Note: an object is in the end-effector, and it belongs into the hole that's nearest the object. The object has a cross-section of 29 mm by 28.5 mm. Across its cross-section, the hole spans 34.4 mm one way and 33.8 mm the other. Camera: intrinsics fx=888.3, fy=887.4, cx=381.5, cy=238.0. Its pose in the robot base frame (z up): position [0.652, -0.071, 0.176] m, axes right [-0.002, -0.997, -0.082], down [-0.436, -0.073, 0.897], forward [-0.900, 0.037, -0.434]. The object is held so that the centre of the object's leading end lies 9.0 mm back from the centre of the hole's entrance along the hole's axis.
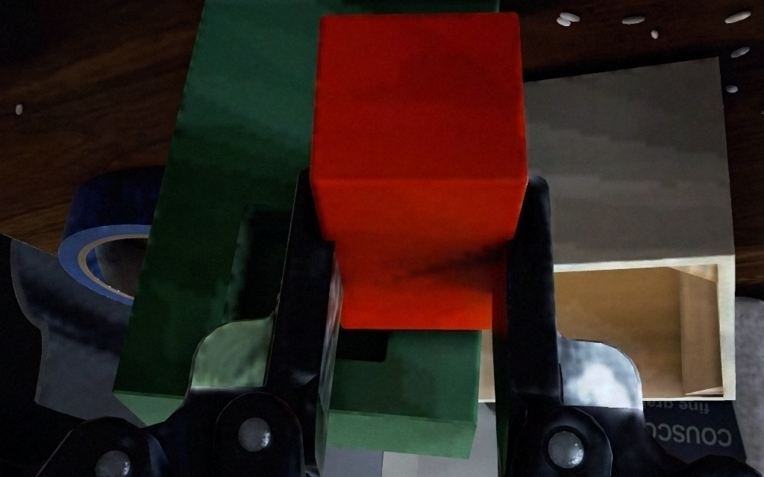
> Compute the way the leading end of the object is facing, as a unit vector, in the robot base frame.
[-1.00, -0.03, -0.02]
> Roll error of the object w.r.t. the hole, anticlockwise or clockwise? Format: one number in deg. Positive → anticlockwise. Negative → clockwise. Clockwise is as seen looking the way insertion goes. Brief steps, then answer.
Across its leading end, its midline runs from (343, 262) to (489, 262)
Matched to the hole, that would run from (344, 256) to (489, 268)
So it's rolled about 5° anticlockwise
Answer: 5
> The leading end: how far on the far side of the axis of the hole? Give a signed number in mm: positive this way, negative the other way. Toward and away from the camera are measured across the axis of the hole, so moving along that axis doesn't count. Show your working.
Leading end at (416, 262), hole at (311, 278)
Gap along the axis ≈ 9.0 mm
Pushed straight in, it lands at (416, 280)
Its miss has a component of 16.5 px nearer to the camera
Scale that way ≈ 4.4 px/mm
Offset = 16.5 / 4.4 = 3.7 mm
Answer: -3.7
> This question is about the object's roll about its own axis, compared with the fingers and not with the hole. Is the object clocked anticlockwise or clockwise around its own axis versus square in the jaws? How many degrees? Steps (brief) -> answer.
Across its leading end, its midline runs from (343, 262) to (489, 262)
Square in the fingers, that would run from (343, 258) to (489, 266)
So it's rolled about 3° anticlockwise
Answer: 3° anticlockwise
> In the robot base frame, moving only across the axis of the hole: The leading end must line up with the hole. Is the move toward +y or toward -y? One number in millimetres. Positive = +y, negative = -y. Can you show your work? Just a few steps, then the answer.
Move to the right ≈ -21.5 mm, along [0.03, -0.98, -0.21]
Move further from the camera ≈ 3.7 mm, along [-0.01, 0.21, -0.98]
y: -21.5 × -0.98 + 3.7 × 0.21 = 21.8 mm
Answer: 21.8
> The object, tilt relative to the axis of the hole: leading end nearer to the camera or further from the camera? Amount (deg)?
1° further
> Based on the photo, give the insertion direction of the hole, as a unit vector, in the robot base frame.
[-1.00, -0.03, 0.00]
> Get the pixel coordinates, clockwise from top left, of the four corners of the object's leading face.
(346, 198), (487, 199), (492, 331), (340, 330)
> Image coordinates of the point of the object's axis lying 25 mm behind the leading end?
(417, 205)
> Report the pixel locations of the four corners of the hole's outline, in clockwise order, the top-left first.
(244, 201), (400, 212), (385, 362), (216, 348)
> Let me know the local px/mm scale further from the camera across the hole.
4.4
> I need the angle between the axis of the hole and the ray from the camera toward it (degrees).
24
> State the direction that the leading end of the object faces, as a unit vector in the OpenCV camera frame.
[0.03, 0.42, 0.91]
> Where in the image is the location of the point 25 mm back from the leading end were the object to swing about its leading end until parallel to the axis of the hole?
(416, 202)
